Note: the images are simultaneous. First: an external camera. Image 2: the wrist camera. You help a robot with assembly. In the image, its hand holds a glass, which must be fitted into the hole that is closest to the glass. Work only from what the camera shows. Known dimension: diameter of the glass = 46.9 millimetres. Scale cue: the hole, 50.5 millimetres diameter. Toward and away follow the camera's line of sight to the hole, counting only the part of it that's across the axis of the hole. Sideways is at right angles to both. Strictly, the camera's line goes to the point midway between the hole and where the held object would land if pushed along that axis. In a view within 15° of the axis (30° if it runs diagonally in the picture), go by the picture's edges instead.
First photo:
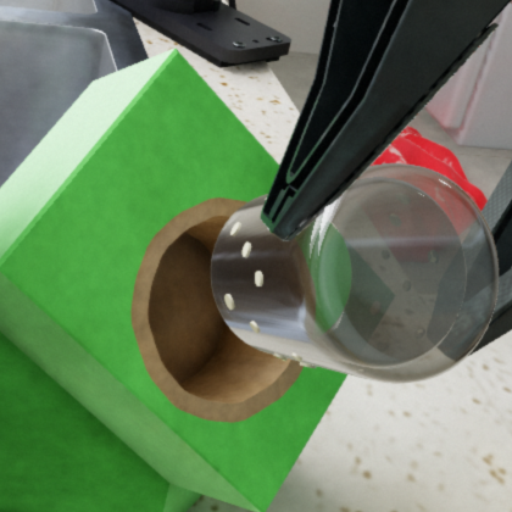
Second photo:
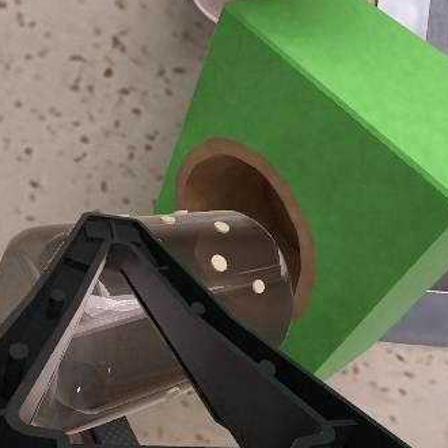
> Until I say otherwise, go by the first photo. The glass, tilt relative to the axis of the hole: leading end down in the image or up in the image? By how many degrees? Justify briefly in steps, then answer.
Leading end at (283,273)
50 mm back along its center line: (380,272)
If it were straight, that would be at (421,270)
The difference has a component of 2.3 px down in the image
At about 4.55 px/mm, that's 2.3 / 4.55 = 0.5 mm
Its rear end leans asin(0.5 / 50) = 1° that way, so its leading end points up in the image
Final answer: 1° up

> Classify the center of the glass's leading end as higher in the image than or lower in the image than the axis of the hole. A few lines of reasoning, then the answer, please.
Leading end at (283,273), hole at (229,308)
Gap along the axis ≈ 10.5 mm
Pushed straight in, it lands at (260,273)
Its miss has a component of 35.6 px up in the image
Scale that way ≈ 3.68 px/mm
Offset = 35.6 / 3.68 = 9.7 mm
Final answer: higher

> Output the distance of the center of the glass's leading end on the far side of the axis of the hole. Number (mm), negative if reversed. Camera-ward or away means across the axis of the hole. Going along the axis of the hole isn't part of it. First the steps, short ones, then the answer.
The first photo: leading end at (283,273), hole at (229,308)
The second photo: leading end at (237,285), hole at (235,234)
Let g be the gap along the axis, d the offset away from the first photo's camera, and s the offset downward in the first photo
s ≈ -9.7 mm
In the first photo it looks 14.1 mm out along the axis: 0.57 g + 0.82 d + 0.03 s = 14.1
In the second photo it looks 13.3 mm across the axis (down is positive): 0.91 d - 0.42 s = 13.3
Solving: g = 10.7 mm, d = 10.1 mm
Final answer: +10.1

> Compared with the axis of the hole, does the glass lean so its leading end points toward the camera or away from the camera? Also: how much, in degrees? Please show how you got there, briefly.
If it were straight, the glass would be seen about 38° from end-on
It's seen about 25° from end-on
Its rear end leans 38 - 25 = 13° toward the camera, so its leading end points away from the camera
Final answer: 13° away
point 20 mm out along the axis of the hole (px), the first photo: (274,310)
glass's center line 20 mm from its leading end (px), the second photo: (180,298)
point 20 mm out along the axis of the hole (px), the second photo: (184,257)
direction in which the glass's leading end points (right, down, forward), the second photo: [0.83, -0.06, 0.55]
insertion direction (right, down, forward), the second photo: [0.81, -0.27, 0.53]
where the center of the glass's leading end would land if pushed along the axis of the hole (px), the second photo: (263,272)

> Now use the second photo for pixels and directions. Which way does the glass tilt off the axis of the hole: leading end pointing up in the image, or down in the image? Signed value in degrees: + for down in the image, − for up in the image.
+11

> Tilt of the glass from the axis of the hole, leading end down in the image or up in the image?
down
